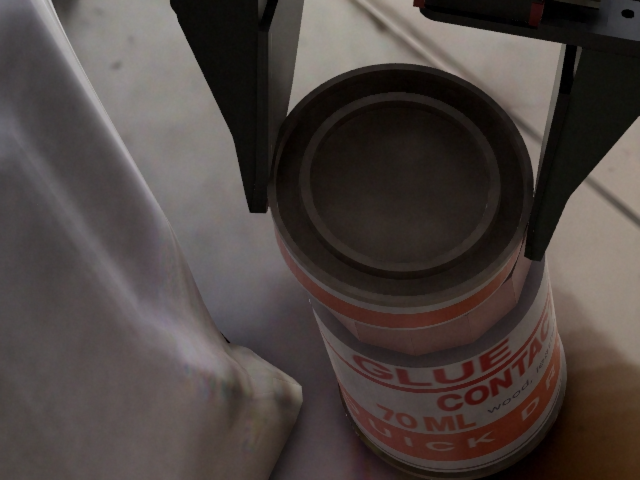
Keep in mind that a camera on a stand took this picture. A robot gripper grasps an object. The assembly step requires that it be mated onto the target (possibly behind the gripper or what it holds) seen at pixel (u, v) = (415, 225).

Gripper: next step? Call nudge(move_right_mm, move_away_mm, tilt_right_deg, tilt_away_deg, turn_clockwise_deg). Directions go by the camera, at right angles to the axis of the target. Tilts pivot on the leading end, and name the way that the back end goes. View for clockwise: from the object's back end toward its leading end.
nudge(3.7, -1.6, -8, 3, 0)
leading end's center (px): (398, 214)
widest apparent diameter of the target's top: 224 px
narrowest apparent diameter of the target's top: 195 px
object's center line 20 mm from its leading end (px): (400, 180)
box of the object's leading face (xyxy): [272, 102, 524, 330]
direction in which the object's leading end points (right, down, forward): [0.00, 0.43, 0.90]
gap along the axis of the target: 5.7 mm
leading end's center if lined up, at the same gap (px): (413, 215)
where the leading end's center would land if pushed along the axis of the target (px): (400, 223)
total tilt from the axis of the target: 8 degrees
